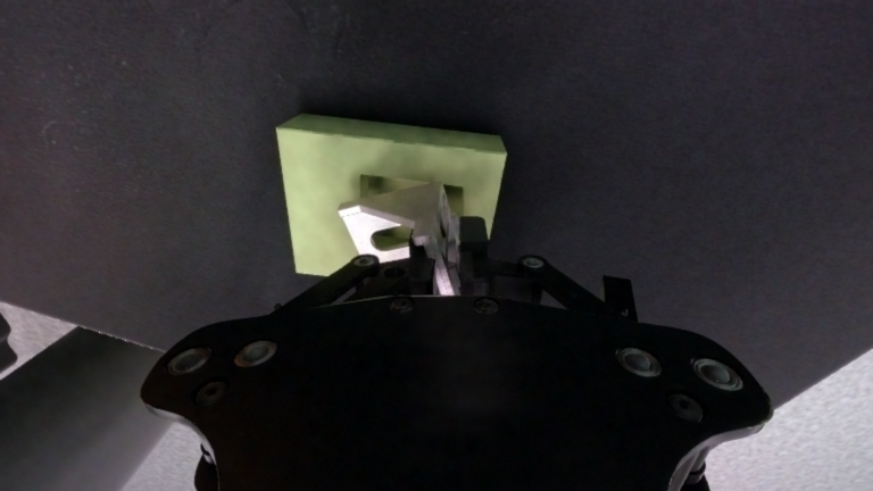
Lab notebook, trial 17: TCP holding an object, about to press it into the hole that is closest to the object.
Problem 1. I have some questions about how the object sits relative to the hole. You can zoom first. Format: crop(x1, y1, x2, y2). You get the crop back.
crop(340, 150, 540, 350)
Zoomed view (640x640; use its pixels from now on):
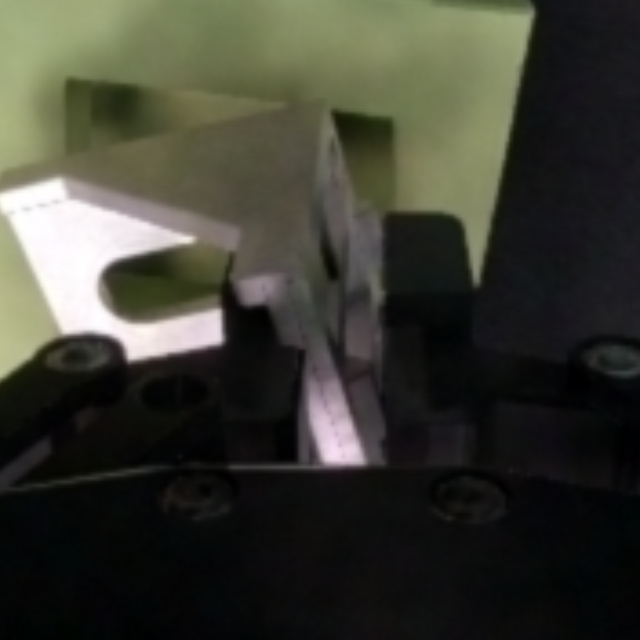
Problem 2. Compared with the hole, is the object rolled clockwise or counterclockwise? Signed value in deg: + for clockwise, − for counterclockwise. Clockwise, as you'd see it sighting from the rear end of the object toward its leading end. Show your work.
Across its leading end, its midline runs from (77, 280) to (353, 218)
Matched to the hole, that would run from (67, 234) to (357, 266)
So it's rolled about 21° counterclockwise
So: -21
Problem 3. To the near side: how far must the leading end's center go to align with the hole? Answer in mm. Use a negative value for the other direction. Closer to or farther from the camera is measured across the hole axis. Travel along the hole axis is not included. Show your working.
Leading end at (212, 250), hole at (229, 226)
Gap along the axis ≈ 9.7 mm
Pushed straight in, it lands at (221, 214)
Its miss has a component of 9.8 px to the near side
Scale that way ≈ 6.77 px/mm
Offset = 9.8 / 6.77 = 1.4 mm
So: -1.4
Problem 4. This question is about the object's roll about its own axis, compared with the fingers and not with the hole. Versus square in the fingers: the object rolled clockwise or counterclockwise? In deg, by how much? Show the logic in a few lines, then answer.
Across its leading end, its midline runs from (77, 280) to (353, 218)
Square in the fingers, that would run from (68, 250) to (358, 250)
So it's rolled about 14° counterclockwise
So: 14 deg counterclockwise
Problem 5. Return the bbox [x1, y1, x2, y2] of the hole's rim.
[62, 76, 413, 358]
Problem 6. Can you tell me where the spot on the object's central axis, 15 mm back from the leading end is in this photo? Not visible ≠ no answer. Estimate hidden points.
(195, 315)
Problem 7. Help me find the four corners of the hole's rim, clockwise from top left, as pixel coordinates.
(62, 76), (413, 115), (375, 358), (67, 324)
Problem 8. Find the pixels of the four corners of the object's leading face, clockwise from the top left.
(65, 254), (345, 189), (361, 246), (89, 306)
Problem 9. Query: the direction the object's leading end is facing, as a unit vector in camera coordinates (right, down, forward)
[0.05, -0.52, 0.85]
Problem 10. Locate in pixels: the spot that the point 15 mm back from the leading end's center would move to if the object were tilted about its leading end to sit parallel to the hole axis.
(195, 314)
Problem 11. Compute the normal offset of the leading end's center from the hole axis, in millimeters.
2.0
